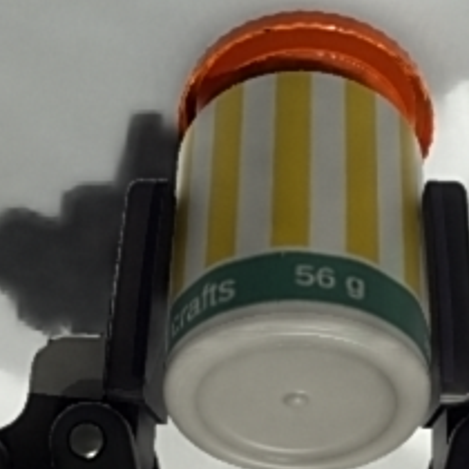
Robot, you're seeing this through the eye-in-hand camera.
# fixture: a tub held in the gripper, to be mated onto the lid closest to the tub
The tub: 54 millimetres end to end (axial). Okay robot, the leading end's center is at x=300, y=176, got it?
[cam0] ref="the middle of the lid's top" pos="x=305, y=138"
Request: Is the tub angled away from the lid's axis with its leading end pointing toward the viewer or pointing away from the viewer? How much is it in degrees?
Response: Away, 4 degrees
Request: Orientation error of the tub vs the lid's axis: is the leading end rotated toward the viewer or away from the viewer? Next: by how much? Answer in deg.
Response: Away, 4 degrees
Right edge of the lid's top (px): x=411, y=139
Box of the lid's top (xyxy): [199, 49, 411, 213]
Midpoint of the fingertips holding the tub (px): x=299, y=195
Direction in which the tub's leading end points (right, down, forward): [0.01, -0.48, 0.87]
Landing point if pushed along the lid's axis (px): x=301, y=138
